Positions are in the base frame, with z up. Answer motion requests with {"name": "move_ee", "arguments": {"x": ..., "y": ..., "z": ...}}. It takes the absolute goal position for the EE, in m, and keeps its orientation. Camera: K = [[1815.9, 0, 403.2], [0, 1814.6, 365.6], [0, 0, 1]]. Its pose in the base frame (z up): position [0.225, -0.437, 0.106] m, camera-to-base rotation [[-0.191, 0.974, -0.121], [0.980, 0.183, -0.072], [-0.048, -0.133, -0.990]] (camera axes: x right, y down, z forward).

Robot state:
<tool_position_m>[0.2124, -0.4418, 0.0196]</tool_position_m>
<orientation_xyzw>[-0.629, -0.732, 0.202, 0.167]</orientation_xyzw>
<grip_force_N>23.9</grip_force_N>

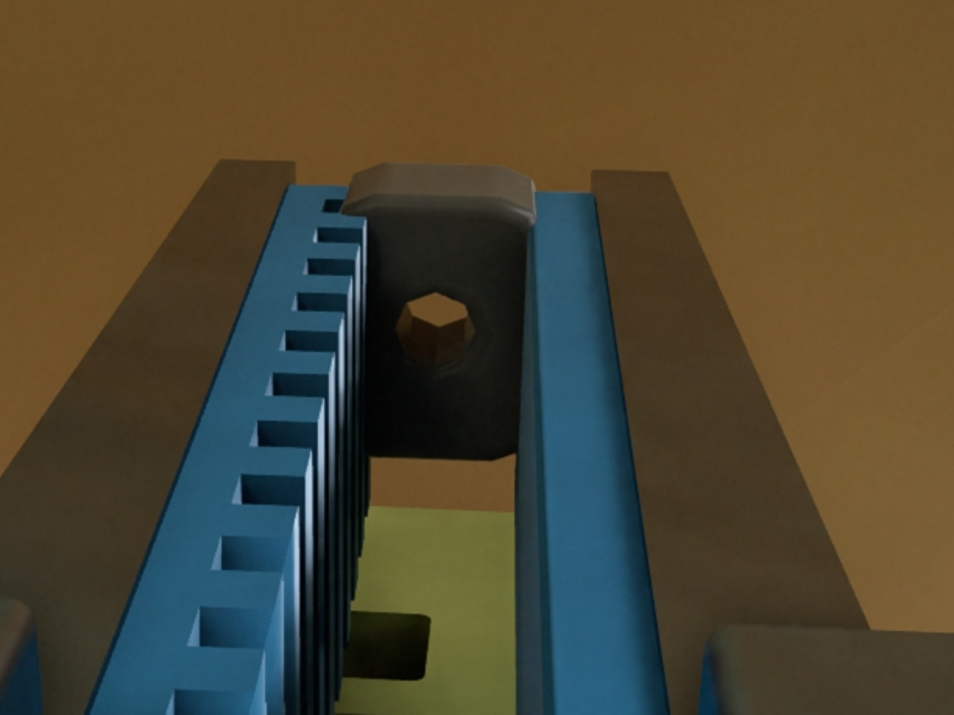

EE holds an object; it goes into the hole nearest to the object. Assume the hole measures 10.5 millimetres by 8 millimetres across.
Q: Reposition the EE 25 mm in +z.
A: {"name": "move_ee", "arguments": {"x": 0.2124, "y": -0.4418, "z": 0.0446}}
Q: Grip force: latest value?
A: 23.9 N
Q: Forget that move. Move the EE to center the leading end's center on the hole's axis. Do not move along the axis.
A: {"name": "move_ee", "arguments": {"x": 0.2133, "y": -0.4469, "z": 0.0201}}
